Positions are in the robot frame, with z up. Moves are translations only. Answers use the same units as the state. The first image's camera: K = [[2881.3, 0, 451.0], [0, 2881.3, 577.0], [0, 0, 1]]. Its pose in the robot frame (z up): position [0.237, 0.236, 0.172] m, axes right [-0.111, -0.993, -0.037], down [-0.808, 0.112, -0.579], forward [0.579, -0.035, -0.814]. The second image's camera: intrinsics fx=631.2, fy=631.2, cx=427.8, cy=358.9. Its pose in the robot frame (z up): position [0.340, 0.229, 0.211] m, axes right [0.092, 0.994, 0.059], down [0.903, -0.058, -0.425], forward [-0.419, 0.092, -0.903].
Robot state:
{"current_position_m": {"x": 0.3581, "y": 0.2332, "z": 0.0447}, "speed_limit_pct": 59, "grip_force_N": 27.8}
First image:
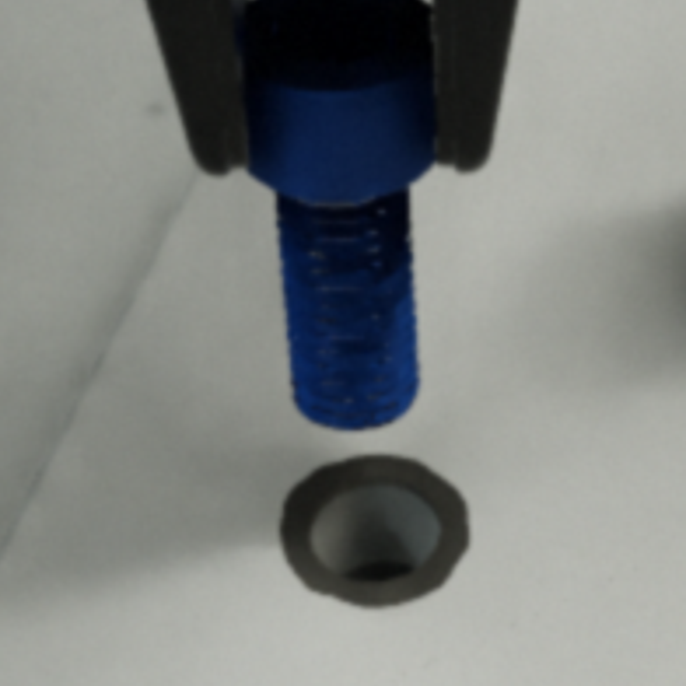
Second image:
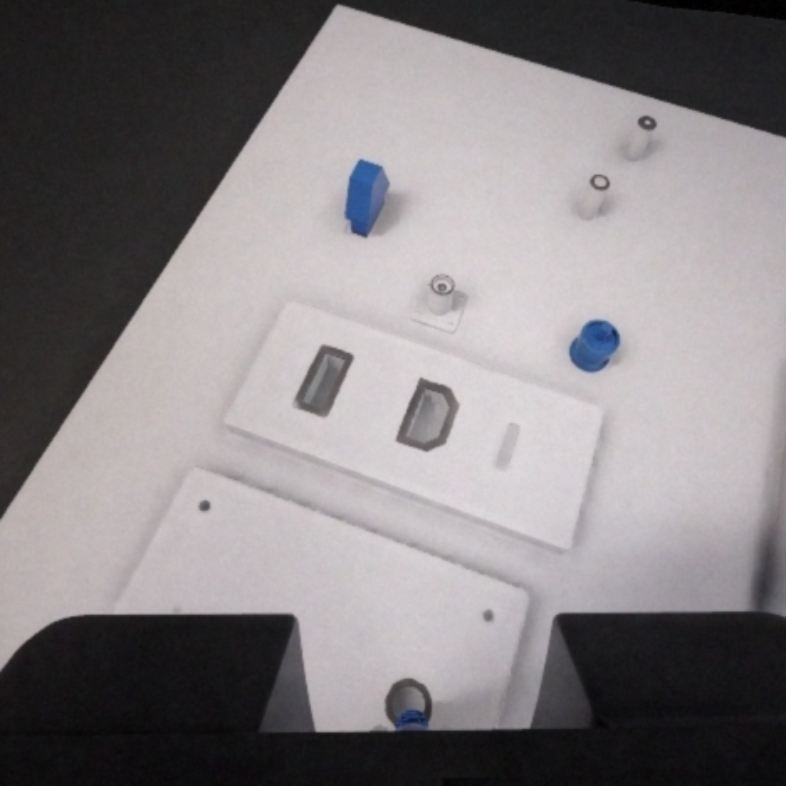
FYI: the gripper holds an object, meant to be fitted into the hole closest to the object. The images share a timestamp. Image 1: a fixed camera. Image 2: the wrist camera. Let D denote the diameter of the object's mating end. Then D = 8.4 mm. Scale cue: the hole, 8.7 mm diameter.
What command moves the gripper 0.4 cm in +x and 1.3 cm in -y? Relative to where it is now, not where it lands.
{"x": 0.0040, "y": -0.0130, "z": 0.0000}

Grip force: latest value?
27.8 N
